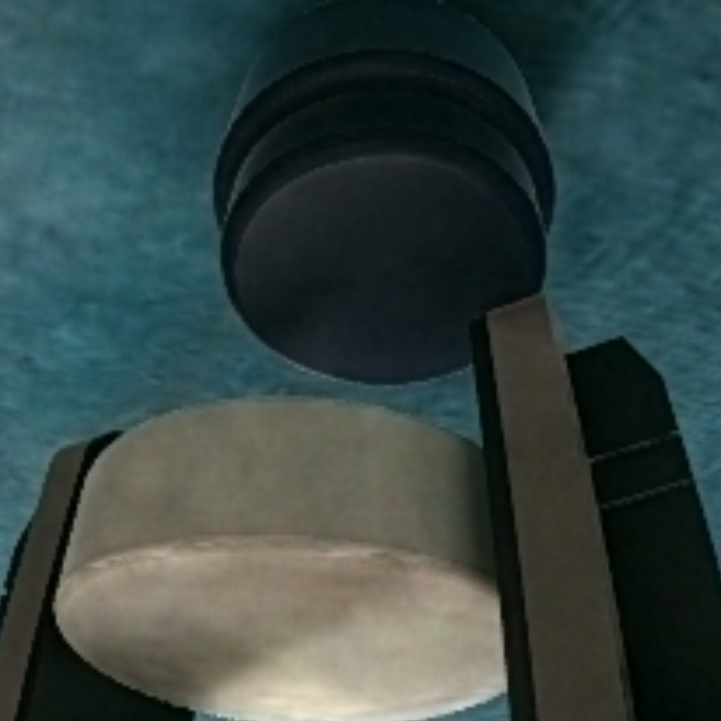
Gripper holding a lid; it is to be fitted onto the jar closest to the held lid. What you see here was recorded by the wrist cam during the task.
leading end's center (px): (305, 535)
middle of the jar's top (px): (383, 283)
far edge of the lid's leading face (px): (308, 623)
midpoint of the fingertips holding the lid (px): (318, 476)
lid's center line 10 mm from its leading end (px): (299, 637)
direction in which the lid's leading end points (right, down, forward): [0.01, -0.68, 0.74]
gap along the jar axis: 25 mm
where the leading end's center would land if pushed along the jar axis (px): (321, 338)
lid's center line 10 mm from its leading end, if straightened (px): (298, 636)
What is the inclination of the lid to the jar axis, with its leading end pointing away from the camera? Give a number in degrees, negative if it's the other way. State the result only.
-1
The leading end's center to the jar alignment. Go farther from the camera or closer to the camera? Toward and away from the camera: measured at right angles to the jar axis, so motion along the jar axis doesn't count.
closer
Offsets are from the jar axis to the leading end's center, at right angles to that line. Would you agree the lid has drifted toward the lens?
No
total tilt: 1°
